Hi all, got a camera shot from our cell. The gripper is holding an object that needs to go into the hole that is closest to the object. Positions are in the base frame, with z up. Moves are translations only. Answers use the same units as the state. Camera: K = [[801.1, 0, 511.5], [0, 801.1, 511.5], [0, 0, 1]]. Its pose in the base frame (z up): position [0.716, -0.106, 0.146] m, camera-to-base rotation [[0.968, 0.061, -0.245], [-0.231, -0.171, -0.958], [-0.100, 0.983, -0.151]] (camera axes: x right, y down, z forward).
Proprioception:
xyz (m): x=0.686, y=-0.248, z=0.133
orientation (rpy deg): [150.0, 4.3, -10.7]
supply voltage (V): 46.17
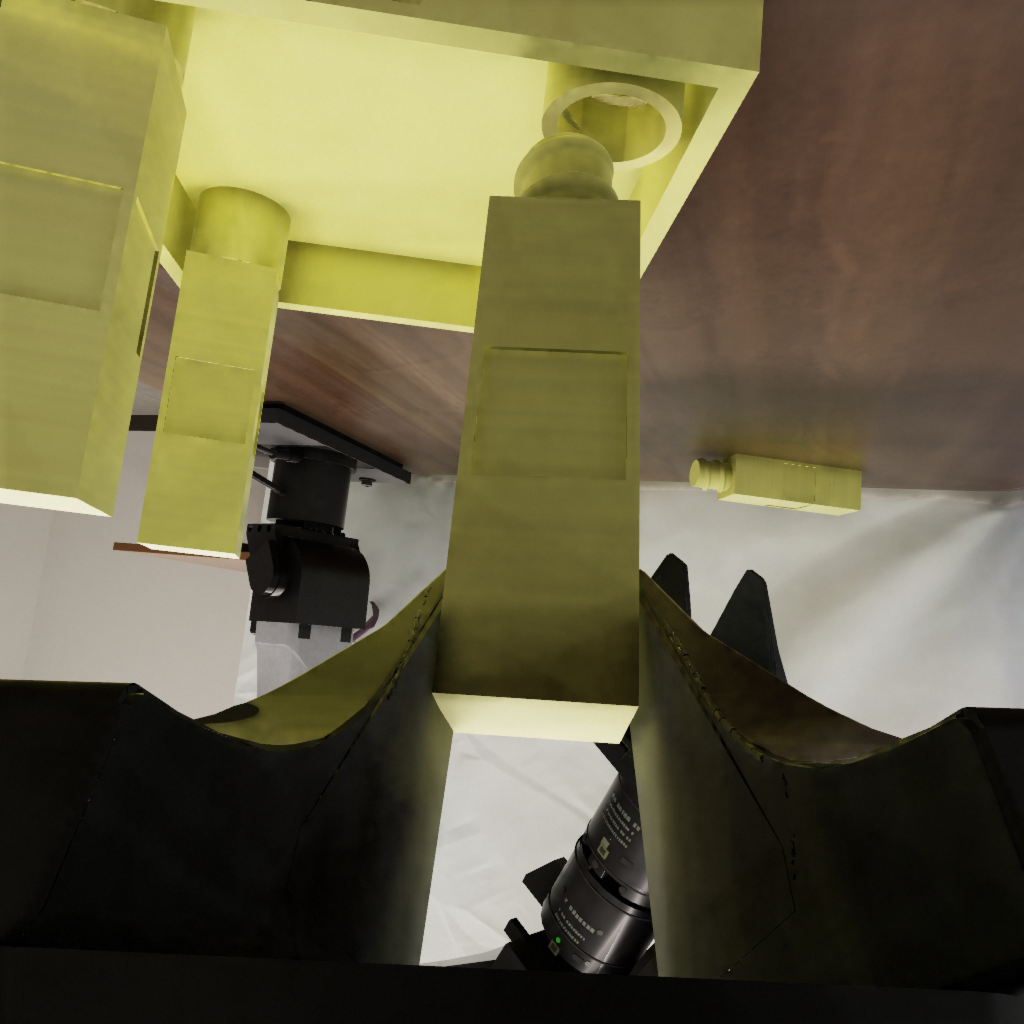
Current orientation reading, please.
[150.0, 4.3, -10.7]

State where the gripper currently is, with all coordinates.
x=0.686, y=-0.248, z=0.133

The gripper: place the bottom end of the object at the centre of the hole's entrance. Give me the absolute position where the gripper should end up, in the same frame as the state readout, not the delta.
x=0.695, y=-0.250, z=0.123
